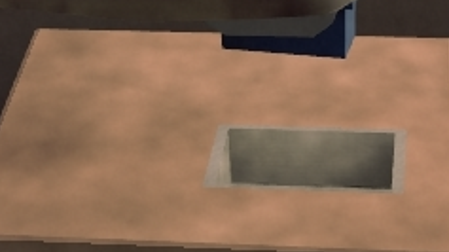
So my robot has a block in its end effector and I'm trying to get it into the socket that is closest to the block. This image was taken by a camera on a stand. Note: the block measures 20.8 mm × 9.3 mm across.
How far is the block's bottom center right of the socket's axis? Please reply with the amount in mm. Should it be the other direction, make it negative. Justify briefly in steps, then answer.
Bottom at (288, 42), socket at (306, 157)
Gap along the axis ≈ 21.1 mm
Pushed straight in, it lands at (289, 164)
Its miss has a component of 16.9 px left
Scale that way ≈ 6.7 px/mm
Offset = 16.9 / 6.7 = 2.5 mm
Answer: -2.5
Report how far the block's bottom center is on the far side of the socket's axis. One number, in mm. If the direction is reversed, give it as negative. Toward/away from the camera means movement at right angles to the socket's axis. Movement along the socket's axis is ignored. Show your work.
Bottom at (288, 42), socket at (306, 157)
Gap along the axis ≈ 21.1 mm
Pushed straight in, it lands at (289, 164)
Its miss has a component of 6.4 px closer to the camera
Scale that way ≈ 3.86 px/mm
Offset = 6.4 / 3.86 = 1.7 mm
Answer: -1.7
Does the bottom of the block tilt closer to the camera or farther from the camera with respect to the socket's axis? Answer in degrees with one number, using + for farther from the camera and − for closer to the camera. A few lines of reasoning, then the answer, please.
If it were straight, the block would be seen about 59° from end-on
It's seen about 59° from end-on
Its tail end leans 59 - 59 = 0°
Answer: 0
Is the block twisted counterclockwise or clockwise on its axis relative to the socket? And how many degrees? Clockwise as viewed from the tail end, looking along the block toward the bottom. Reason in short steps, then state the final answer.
Across its bottom, its midline runs from (227, 37) to (351, 47)
Matched to the socket, that would run from (225, 42) to (352, 42)
So it's rolled about 9° clockwise
Answer: Clockwise, 9°
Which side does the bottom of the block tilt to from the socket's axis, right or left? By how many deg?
Right, 1°
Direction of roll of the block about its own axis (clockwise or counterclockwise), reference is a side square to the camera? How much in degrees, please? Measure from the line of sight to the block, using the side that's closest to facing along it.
Clockwise, 14°
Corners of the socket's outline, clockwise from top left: (225, 127), (395, 133), (393, 189), (215, 183)
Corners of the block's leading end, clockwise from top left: (233, 26), (355, 36), (346, 59), (221, 48)
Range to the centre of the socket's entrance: 22.8 cm
